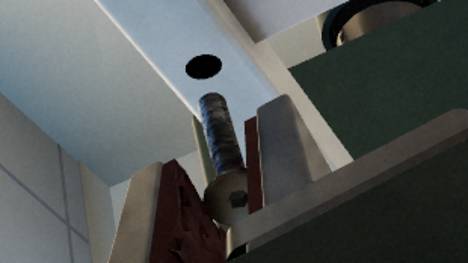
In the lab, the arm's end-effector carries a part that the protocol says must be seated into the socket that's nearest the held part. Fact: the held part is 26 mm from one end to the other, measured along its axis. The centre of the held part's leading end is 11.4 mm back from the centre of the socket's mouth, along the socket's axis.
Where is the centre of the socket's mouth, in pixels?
[203, 66]

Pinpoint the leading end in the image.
[211, 102]

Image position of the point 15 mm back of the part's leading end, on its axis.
[226, 156]

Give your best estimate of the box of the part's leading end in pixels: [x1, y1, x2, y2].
[196, 90, 225, 114]

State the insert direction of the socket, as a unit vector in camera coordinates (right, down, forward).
[-0.18, -0.78, 0.60]

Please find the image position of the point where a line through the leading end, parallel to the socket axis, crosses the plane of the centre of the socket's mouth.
[200, 51]

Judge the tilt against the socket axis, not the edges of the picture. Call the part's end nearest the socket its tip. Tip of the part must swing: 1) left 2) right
2

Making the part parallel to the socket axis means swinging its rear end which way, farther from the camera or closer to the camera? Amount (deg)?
15.4° farther

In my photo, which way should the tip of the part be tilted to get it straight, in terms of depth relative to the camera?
Toward the camera

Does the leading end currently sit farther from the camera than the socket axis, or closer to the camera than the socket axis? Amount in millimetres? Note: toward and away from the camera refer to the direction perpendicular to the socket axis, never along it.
4 mm closer

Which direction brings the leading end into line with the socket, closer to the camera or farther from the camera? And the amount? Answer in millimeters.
4 mm farther
